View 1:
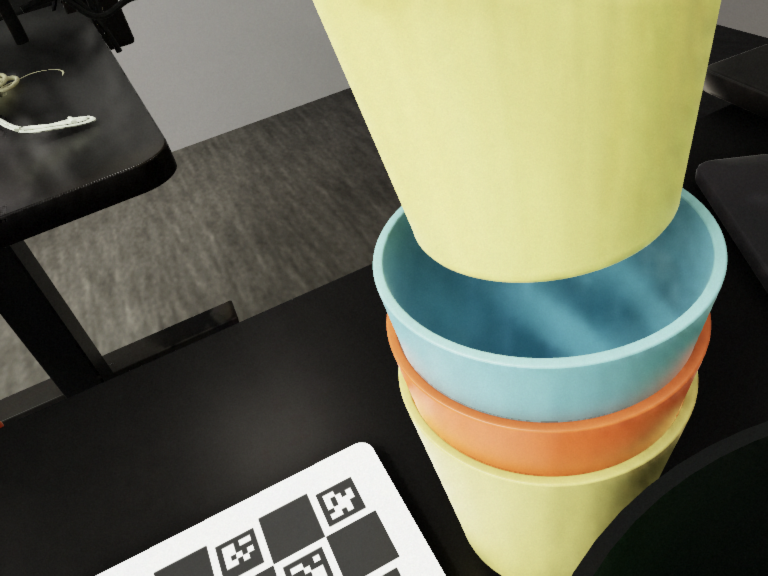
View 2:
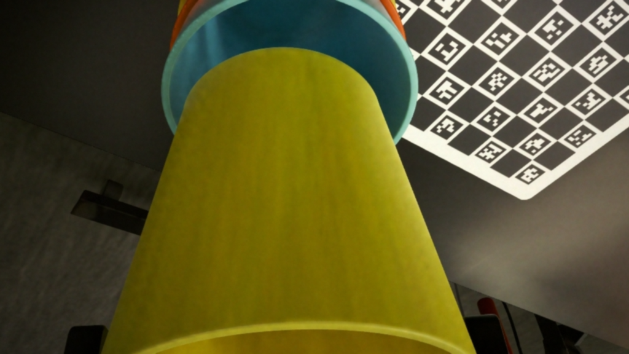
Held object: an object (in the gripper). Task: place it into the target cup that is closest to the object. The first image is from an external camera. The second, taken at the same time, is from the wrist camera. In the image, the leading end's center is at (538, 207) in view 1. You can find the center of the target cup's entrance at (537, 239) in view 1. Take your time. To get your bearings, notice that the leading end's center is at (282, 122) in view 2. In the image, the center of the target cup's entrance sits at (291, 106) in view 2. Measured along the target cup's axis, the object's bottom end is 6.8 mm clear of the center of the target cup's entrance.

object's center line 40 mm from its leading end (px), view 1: (518, 28)
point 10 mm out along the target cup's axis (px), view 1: (537, 203)
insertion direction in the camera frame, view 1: [0.17, 0.75, 0.64]
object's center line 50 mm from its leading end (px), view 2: (286, 271)
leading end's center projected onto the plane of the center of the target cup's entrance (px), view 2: (282, 108)
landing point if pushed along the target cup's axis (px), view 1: (539, 231)
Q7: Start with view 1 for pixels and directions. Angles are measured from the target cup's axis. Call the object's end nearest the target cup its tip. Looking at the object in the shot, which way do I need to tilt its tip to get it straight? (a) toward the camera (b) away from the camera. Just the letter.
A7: b
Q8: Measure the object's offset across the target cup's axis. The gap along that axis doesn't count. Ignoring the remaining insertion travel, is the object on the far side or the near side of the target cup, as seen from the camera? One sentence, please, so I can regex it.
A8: It is on the far side.
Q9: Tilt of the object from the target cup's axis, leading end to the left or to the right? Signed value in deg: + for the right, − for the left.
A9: 4.9
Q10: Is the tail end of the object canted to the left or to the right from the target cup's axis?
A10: left
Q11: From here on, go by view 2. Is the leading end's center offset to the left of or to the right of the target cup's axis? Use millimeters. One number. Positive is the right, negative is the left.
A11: -3.1
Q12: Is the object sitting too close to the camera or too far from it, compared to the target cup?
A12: Too far
